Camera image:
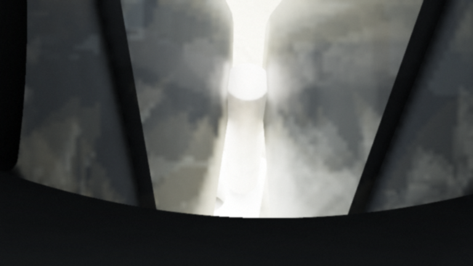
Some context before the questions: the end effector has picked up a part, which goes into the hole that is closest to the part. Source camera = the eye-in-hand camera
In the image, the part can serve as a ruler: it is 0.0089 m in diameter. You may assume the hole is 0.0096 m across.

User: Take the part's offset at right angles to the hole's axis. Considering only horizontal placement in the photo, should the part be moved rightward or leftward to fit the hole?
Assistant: It should be moved leftward.
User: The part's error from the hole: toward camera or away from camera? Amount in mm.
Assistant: Away from camera, 2.8 mm.
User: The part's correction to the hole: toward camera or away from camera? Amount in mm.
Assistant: Toward camera, 2.8 mm.
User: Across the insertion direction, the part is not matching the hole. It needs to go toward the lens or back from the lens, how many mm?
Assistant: Toward the lens, 2.8 mm.
